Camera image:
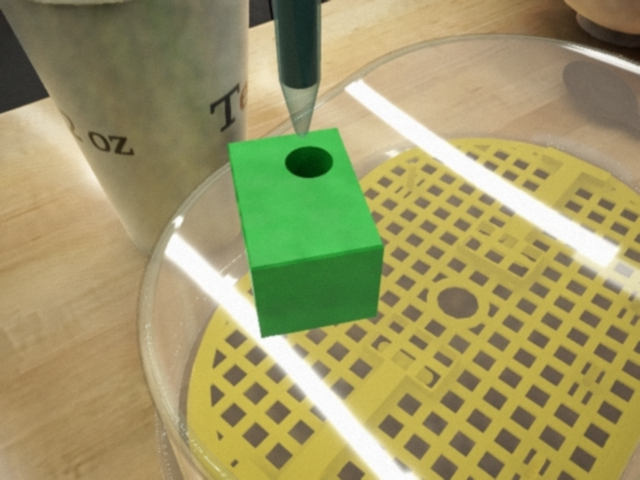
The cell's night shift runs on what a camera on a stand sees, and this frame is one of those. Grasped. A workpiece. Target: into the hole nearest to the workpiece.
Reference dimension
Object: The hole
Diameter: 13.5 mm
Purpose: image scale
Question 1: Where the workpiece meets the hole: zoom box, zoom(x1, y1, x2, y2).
zoom(190, 0, 390, 200)
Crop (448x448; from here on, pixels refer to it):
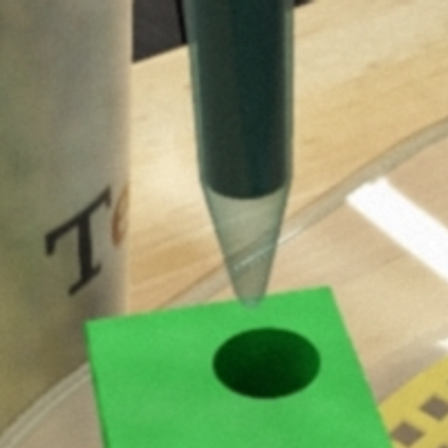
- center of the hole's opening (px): (266, 362)
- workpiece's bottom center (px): (250, 303)
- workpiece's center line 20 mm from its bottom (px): (245, 160)
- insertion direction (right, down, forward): [0.01, 0.66, 0.75]
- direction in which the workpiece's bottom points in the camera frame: [0.00, 0.67, 0.74]
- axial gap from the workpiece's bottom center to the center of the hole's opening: 0.006 m
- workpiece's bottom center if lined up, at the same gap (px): (265, 321)
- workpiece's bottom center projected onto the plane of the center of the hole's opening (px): (252, 344)
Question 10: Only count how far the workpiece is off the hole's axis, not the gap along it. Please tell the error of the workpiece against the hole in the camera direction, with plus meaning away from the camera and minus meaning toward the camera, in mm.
+4 mm
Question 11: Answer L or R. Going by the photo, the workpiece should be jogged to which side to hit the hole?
R
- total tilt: 0.4 degrees
